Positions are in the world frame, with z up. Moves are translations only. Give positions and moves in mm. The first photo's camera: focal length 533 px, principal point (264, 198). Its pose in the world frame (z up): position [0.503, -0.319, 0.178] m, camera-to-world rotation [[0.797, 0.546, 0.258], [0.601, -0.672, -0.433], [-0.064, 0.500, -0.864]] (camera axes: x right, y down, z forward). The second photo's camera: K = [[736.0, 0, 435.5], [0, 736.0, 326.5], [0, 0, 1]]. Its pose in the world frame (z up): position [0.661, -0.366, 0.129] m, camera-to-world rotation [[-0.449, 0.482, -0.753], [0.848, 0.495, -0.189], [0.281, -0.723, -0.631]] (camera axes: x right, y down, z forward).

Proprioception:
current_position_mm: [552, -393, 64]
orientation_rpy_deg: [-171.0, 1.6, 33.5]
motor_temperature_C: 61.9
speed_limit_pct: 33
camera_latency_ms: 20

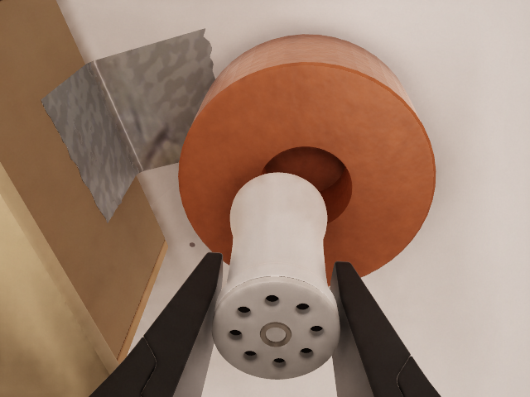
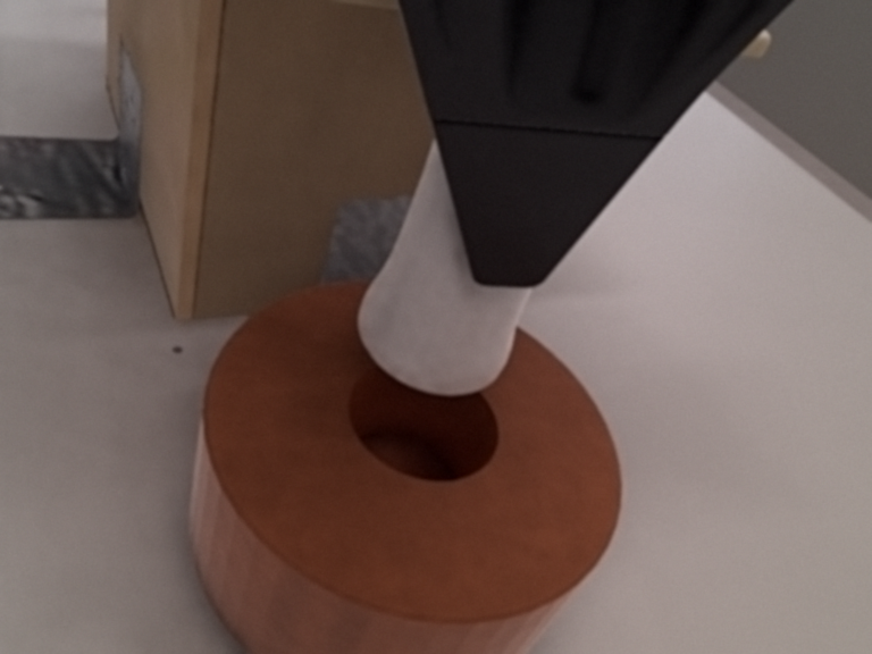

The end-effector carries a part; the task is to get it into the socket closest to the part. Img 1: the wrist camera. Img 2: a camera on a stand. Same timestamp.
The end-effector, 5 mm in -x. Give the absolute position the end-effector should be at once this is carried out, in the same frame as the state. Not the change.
[547, -393, 64]
